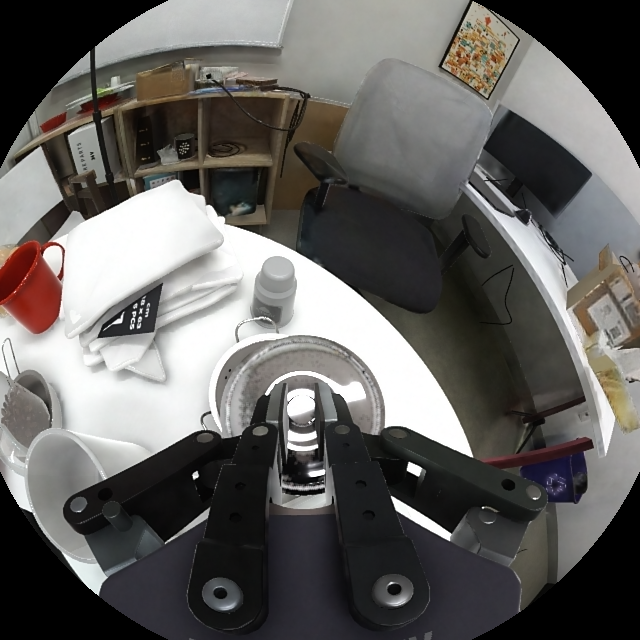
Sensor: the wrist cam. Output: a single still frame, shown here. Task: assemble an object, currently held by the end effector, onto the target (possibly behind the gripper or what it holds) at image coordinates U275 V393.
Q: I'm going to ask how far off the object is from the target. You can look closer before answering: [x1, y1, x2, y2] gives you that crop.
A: [160, 250, 470, 560]
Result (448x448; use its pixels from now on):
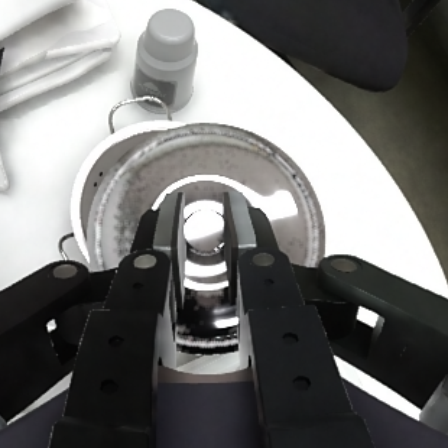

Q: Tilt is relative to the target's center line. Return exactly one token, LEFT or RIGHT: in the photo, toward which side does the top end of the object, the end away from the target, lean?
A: LEFT

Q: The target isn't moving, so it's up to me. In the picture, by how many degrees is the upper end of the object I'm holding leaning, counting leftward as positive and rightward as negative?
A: 10°

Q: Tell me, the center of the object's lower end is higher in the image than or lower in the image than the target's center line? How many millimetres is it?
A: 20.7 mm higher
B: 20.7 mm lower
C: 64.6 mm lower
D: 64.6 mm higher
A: B

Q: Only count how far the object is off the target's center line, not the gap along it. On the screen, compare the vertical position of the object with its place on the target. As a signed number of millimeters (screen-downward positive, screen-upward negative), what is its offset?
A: +20.7 mm

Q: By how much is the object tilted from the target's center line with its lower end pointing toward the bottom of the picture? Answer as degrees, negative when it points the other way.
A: -4

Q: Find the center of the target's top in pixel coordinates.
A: [166, 206]

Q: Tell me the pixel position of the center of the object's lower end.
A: [206, 235]

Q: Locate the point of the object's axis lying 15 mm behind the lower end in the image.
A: [205, 232]

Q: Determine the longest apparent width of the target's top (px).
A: 190 px

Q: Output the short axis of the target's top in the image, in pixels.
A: 181 px

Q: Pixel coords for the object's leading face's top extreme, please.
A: [209, 123]

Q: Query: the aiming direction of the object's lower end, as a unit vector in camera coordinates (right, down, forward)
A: [-0.06, 0.45, 0.89]

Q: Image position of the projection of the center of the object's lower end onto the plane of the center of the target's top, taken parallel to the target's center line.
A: [191, 247]
